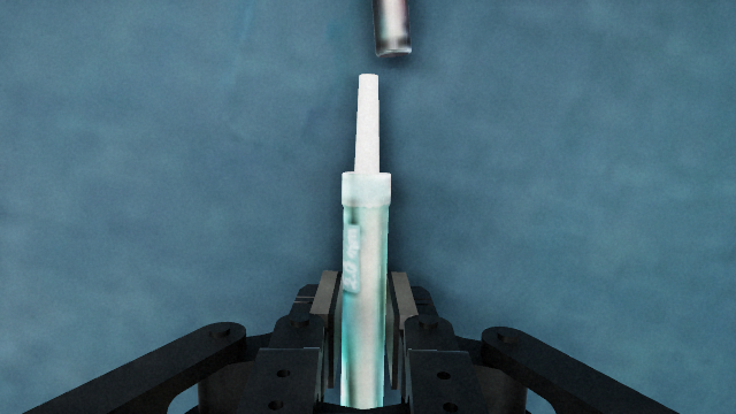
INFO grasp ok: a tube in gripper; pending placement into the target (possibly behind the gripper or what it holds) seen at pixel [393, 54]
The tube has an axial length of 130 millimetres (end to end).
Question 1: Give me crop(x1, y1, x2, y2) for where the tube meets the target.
crop(290, 10, 450, 170)
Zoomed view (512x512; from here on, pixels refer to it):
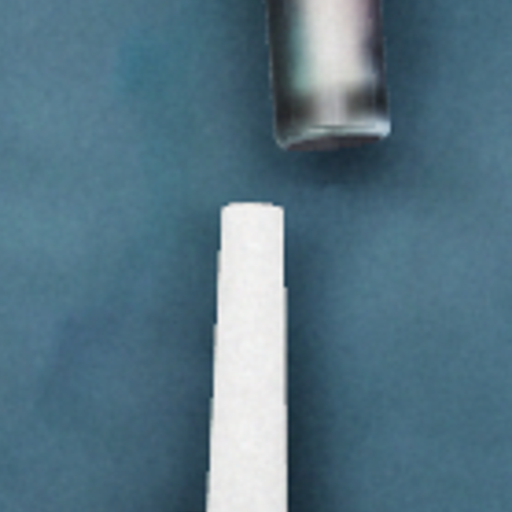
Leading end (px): [253, 208]
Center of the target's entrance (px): [333, 142]
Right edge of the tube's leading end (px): [283, 209]
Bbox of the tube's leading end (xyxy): [222, 204, 283, 213]
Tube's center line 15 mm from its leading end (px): [249, 363]
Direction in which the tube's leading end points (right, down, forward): [0.02, -0.99, -0.14]
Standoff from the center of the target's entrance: 5.2 mm
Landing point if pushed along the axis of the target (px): [248, 153]
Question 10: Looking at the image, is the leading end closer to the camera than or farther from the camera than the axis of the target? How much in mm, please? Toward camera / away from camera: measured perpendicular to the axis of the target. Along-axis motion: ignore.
Hard to tell from this view: probably between 0.0 mm and 11.0 mm farther. A closer look or another angle would help.
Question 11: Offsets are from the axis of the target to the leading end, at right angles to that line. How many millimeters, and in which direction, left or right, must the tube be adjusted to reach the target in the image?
8.3 mm, right
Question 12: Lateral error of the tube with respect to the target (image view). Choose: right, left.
Left
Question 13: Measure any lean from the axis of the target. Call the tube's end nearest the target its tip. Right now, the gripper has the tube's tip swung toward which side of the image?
Right
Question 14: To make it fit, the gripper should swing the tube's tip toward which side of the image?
Left
